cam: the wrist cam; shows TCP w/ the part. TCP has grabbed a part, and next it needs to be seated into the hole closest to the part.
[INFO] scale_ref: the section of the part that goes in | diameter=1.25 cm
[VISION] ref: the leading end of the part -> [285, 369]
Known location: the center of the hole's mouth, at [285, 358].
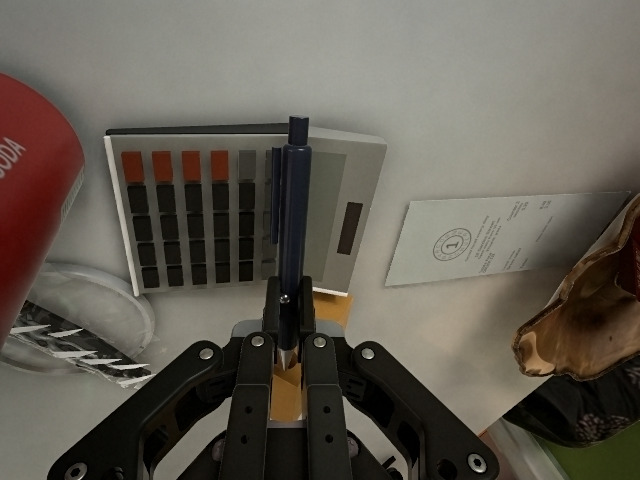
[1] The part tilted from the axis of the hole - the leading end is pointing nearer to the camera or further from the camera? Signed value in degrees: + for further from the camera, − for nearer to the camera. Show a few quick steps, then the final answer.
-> If it were straight, the part would be seen about 32° from end-on
It's seen about 44° from end-on
Its rear end leans 44 - 32 = 12° further from the camera, so its leading end points nearer to the camera
So: -12
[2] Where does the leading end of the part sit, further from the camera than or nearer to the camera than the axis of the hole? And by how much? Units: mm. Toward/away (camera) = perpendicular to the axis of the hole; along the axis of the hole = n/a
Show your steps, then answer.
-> Leading end at [285, 369], hole at [285, 358]
Gap along the axis ≈ 1.0 mm
Pushed straight in, it lands at [285, 370]
Its miss has a component of 12.2 px nearer to the camera
Scale that way ≈ 1.54 px/mm
Offset = 12.2 / 1.54 = 7.9 mm
So: Nearer, 7.9 mm
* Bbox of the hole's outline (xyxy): [272, 348, 297, 369]
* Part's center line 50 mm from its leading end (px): [289, 297]
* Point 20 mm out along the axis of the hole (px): [287, 337]
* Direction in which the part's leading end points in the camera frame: [-0.08, 0.89, 0.44]
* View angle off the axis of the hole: 34°
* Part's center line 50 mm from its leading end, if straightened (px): [290, 311]
